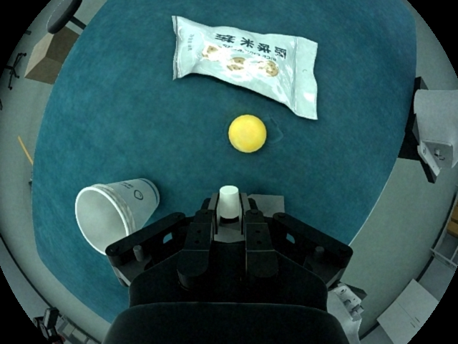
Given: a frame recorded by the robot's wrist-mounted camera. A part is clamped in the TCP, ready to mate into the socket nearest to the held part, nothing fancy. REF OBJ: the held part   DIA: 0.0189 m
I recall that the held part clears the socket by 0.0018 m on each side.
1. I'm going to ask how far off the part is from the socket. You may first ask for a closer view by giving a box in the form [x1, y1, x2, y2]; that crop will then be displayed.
[180, 160, 280, 260]
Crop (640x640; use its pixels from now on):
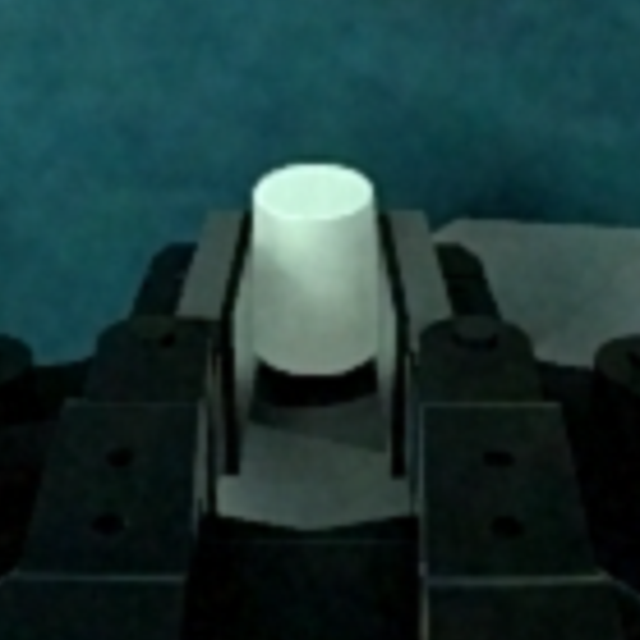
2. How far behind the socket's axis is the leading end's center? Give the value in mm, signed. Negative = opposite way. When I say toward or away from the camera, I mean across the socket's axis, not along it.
-0.1
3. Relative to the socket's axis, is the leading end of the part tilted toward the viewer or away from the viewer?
Away
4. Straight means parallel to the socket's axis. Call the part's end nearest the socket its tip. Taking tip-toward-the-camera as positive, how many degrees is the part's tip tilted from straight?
-14 degrees
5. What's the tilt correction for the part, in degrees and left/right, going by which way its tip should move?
6° right
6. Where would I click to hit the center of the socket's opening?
[323, 373]
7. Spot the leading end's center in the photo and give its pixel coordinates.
[316, 336]
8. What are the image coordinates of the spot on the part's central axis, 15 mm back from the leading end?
[314, 249]
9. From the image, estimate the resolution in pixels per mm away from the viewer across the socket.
2.8
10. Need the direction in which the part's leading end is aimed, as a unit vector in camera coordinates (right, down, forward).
[0.01, 0.92, 0.38]
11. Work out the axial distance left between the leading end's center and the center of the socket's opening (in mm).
6.0
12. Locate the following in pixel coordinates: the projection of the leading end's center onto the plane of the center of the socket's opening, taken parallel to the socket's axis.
[321, 374]
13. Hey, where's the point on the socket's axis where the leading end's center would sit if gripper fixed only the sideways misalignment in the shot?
[318, 336]
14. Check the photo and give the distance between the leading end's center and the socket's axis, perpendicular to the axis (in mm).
0.3
